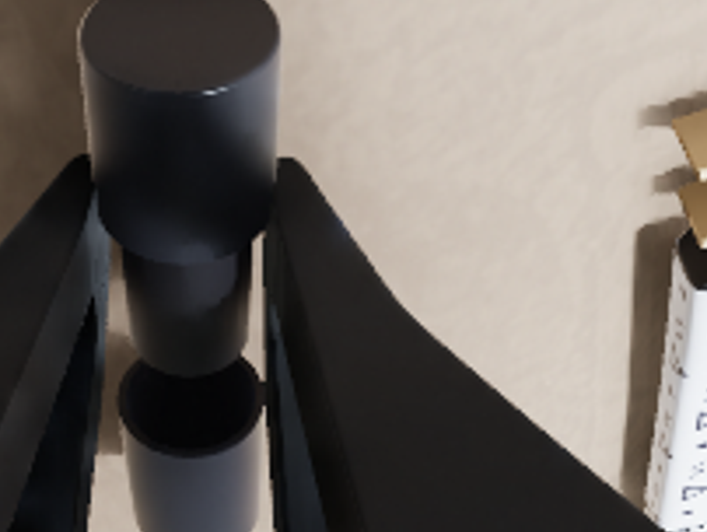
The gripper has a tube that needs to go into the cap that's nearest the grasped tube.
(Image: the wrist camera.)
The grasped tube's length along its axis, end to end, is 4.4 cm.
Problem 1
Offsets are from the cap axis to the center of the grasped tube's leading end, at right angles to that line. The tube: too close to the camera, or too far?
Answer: Too far
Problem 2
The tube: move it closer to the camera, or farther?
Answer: Closer
